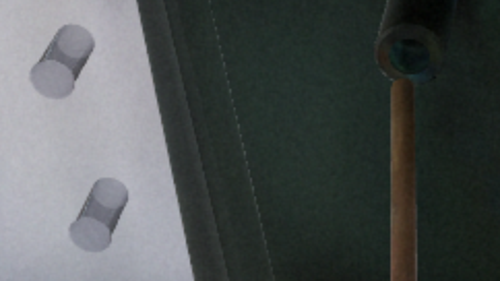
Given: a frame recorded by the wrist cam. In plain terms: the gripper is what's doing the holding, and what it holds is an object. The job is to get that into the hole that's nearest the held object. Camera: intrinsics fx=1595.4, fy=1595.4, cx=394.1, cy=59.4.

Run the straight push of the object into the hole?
No. Swing the object's back end 10.0 degrees left and 13.9 degrees closer to the camera, pivoting on its leading end. Then push it straight in.
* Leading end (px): (403, 85)
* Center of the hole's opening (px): (409, 56)
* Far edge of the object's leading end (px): (400, 92)
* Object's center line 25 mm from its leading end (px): (403, 276)
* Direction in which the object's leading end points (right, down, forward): [0.00, -0.73, 0.69]
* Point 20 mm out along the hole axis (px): (384, 159)
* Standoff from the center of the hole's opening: 6.1 mm
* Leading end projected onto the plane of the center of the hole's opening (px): (410, 56)
